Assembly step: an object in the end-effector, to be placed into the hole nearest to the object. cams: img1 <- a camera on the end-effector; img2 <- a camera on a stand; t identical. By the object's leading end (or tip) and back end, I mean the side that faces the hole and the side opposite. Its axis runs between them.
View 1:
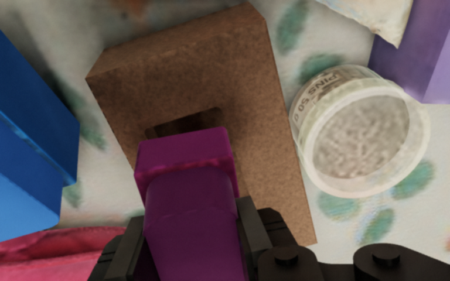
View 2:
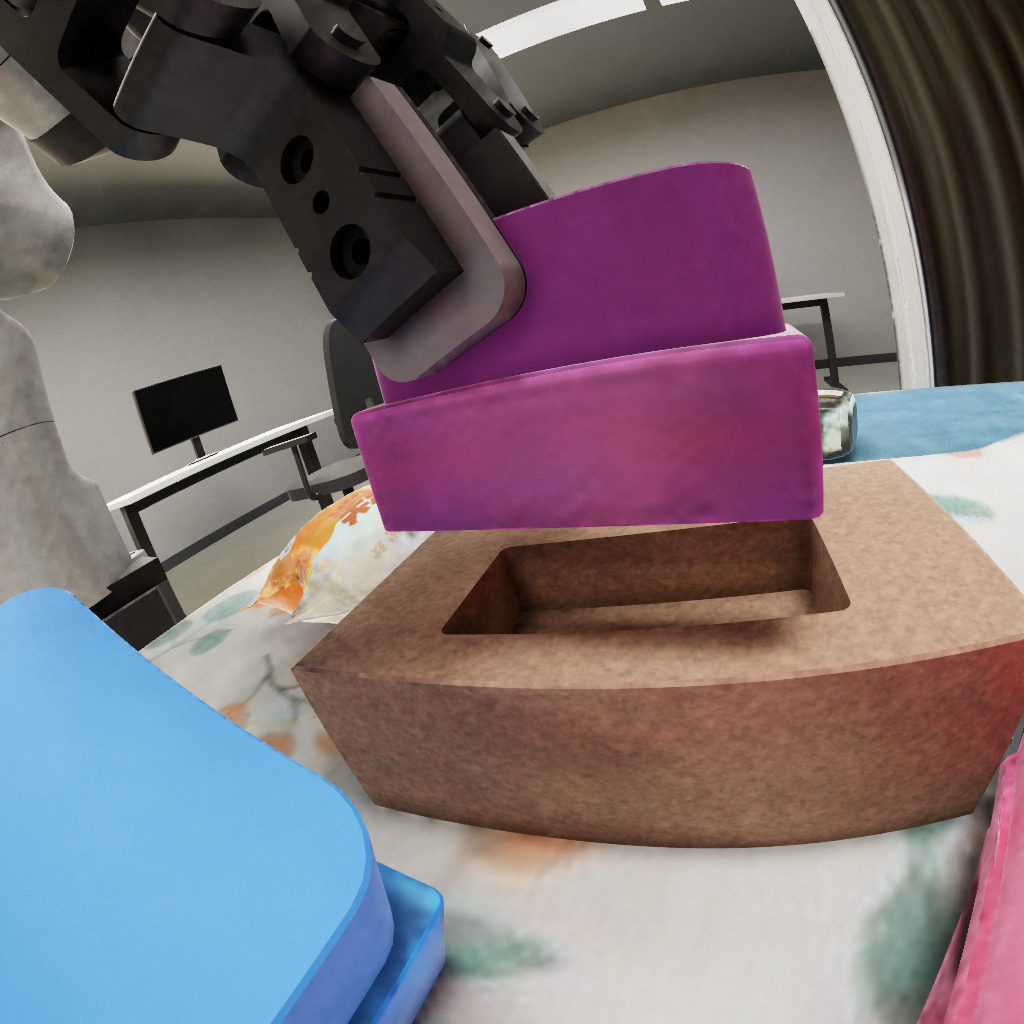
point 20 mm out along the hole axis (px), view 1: (208, 208)

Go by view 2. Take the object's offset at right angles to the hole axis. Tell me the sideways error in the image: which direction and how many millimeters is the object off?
Left, 3.9 mm

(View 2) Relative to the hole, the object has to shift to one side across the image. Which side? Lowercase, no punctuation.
right
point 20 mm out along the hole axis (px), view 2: (621, 460)

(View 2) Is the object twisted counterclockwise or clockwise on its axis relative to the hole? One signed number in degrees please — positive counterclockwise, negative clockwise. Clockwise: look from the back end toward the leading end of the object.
-8

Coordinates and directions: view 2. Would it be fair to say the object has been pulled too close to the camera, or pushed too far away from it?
pulled

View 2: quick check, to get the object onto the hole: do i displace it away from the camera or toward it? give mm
away from the camera, 2.6 mm

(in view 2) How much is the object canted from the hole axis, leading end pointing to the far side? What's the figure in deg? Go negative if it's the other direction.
-1
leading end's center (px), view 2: (600, 485)
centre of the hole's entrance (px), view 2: (642, 573)
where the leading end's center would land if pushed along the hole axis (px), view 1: (196, 175)

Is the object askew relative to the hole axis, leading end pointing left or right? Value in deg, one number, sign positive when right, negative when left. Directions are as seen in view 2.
-1

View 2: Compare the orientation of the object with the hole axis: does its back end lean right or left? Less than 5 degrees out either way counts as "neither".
neither
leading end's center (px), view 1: (197, 201)
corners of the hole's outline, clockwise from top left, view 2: (503, 547), (809, 513), (853, 608), (437, 634)
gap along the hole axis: 17.6 mm
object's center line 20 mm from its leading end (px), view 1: (200, 238)
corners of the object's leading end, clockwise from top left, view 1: (136, 141), (225, 125), (245, 248), (175, 262)
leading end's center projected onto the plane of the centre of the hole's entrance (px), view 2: (620, 585)
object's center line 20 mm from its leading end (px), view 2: (573, 353)
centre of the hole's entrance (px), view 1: (205, 179)
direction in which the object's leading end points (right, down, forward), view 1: [-0.12, -0.51, 0.85]
